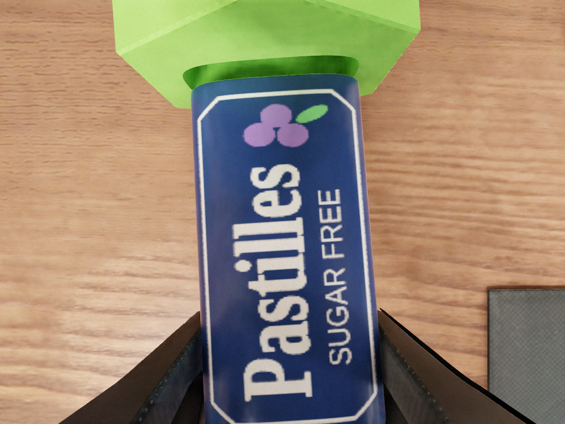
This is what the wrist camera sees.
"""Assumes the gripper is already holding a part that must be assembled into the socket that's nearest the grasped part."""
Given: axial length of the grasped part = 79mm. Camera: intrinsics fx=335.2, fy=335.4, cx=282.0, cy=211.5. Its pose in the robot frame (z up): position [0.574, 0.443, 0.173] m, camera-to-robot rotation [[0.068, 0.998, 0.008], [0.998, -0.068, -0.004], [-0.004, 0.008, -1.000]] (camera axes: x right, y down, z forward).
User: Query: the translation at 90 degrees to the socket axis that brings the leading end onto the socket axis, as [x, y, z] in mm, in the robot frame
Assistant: [0.0, -0.6, 1.6]
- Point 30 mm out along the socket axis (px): (279, 199)

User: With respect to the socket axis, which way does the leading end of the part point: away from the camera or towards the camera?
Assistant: Away

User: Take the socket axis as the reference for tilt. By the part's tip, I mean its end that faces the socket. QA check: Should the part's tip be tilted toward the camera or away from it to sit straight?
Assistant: The tip should be tilted 4° toward the camera.

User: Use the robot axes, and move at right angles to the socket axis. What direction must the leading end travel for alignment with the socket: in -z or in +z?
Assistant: +z

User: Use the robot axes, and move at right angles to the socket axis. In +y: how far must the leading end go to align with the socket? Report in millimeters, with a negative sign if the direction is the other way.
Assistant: -0.6
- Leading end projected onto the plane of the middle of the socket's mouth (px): (274, 80)
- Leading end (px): (274, 93)
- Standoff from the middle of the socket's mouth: 3.3 mm
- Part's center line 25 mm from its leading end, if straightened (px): (281, 192)
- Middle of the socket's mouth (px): (271, 78)
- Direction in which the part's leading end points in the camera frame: [-0.06, -1.00, 0.07]
